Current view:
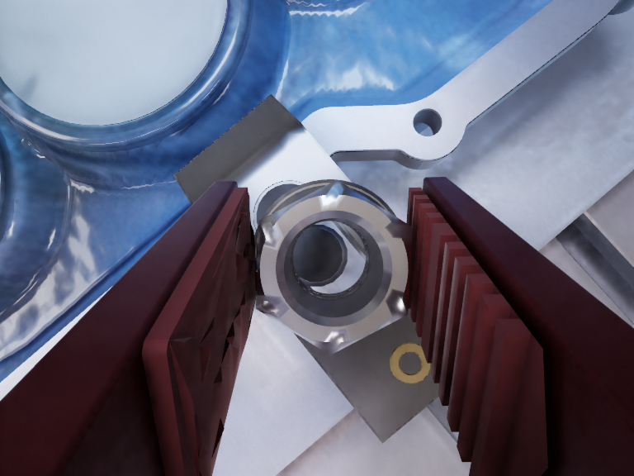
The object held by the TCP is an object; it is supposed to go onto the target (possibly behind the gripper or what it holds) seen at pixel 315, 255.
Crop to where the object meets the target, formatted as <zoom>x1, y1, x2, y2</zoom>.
<zoom>200, 110, 430, 340</zoom>
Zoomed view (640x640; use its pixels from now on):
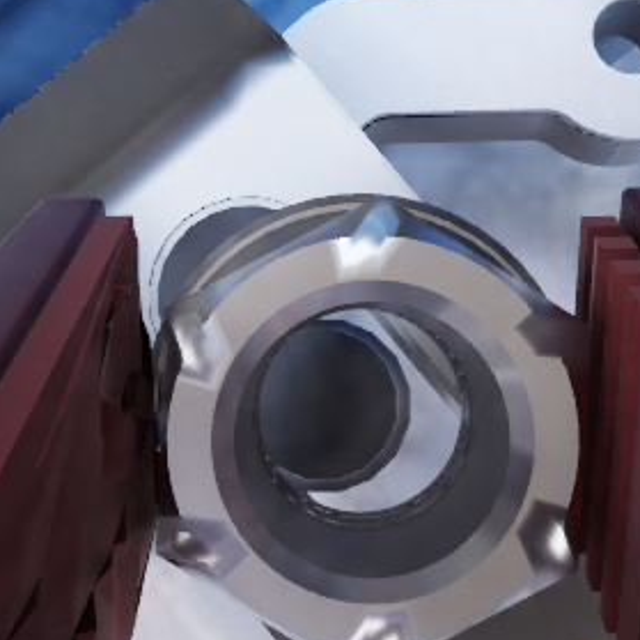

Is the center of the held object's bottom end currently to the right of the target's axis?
Yes

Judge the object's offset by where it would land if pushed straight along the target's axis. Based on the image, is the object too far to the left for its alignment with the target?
No
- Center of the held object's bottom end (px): (360, 410)

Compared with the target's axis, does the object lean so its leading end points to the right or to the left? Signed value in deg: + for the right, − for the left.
-3

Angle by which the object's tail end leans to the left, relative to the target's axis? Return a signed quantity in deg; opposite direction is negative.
-3

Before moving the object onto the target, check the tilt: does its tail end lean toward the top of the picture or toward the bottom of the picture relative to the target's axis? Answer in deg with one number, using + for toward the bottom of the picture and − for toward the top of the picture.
5

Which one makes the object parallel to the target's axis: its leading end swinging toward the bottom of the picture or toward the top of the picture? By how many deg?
Down, 5°

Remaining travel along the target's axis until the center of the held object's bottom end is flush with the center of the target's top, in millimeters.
Hard to tell when looking along the axis: about 2 to 13 mm. A side view would settle it.
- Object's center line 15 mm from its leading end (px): (366, 427)
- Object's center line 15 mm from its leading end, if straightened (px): (353, 405)
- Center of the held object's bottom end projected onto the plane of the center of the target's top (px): (363, 413)
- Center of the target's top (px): (321, 404)
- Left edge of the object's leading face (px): (147, 412)

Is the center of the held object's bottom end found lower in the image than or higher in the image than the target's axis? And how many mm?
Lower, 1 mm

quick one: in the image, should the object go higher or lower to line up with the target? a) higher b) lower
a
